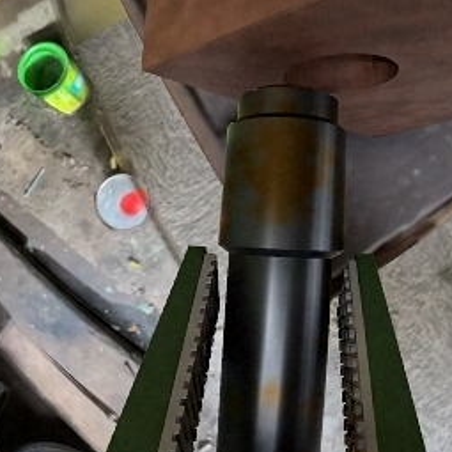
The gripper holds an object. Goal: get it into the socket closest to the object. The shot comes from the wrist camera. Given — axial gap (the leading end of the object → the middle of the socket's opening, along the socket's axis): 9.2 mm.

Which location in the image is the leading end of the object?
[288, 96]
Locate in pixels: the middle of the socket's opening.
[341, 75]
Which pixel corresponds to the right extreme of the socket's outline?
[398, 71]
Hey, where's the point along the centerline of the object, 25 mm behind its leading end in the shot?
[284, 181]
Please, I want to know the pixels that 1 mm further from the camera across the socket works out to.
1.1
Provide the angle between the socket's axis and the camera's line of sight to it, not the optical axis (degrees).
71°
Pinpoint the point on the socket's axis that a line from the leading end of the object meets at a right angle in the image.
[343, 103]
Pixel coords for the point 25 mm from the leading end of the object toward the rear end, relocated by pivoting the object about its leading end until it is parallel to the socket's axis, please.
[292, 181]
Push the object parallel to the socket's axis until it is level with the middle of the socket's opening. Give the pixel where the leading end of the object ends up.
[287, 67]
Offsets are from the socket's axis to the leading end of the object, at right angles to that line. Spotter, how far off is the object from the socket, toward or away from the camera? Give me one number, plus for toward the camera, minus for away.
+11 mm
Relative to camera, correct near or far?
Far
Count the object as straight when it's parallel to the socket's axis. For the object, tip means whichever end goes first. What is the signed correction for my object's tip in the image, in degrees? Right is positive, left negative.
-5°
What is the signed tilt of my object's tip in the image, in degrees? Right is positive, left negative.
5°
